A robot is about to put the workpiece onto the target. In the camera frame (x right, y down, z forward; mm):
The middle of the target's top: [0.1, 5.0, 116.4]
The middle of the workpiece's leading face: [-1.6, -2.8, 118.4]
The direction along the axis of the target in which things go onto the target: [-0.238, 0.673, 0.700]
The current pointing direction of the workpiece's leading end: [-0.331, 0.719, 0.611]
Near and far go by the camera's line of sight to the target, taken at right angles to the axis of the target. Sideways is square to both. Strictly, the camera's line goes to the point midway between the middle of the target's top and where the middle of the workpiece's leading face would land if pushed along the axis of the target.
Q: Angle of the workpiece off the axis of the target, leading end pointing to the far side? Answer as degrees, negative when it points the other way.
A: -7
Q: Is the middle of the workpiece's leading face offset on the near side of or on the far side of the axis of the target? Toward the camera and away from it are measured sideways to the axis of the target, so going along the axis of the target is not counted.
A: far side
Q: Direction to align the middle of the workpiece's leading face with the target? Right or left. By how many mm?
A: 4.2 mm right
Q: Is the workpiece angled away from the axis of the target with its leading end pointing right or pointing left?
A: left
